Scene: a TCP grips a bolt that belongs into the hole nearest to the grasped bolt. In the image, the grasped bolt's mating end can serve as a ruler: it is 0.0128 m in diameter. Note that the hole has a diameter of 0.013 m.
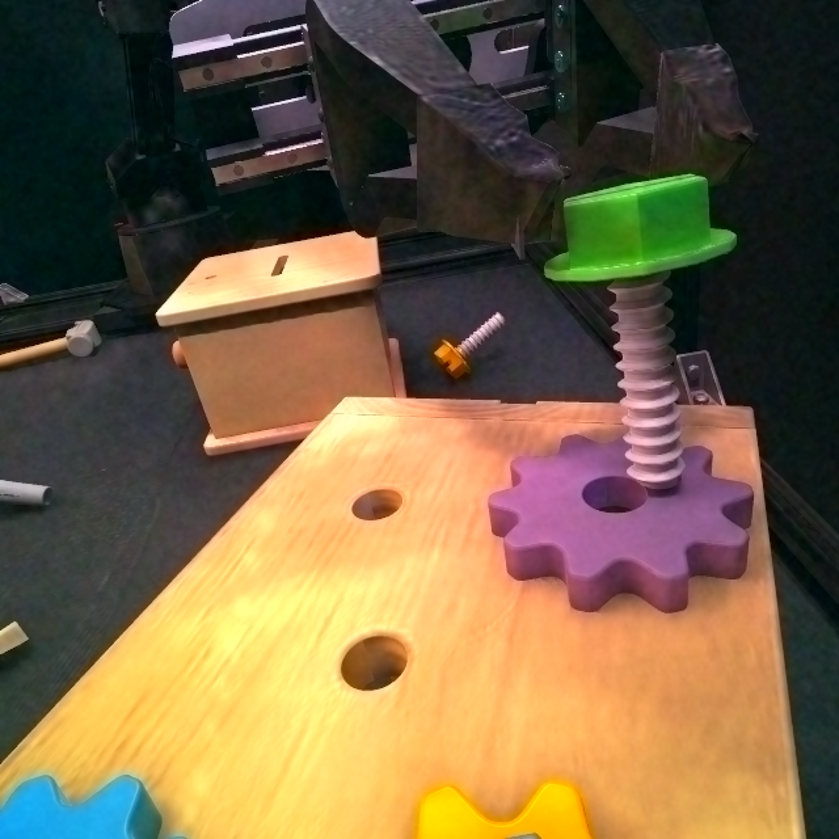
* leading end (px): (654, 478)
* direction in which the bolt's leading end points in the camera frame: [0.20, 0.92, 0.34]
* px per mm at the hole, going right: 4.9
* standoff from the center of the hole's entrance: 0.0014 m
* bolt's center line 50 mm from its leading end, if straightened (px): (656, 246)
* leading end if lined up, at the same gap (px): (614, 488)
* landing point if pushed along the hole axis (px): (654, 483)
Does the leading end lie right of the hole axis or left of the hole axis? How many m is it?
right, 0.0081 m
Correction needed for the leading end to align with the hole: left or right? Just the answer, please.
left
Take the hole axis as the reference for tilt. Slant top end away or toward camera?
toward
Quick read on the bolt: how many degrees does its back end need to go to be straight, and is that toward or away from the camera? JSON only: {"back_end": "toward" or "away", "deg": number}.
{"back_end": "toward", "deg": 7}
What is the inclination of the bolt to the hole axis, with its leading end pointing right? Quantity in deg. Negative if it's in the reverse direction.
5
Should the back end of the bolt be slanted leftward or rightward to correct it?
It should be slanted rightward.
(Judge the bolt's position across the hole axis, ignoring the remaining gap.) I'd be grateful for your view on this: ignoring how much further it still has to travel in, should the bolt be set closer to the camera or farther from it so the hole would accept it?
closer
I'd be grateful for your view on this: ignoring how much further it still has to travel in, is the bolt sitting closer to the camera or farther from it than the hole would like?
farther
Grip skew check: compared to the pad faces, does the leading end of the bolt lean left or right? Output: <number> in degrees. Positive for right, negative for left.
-1
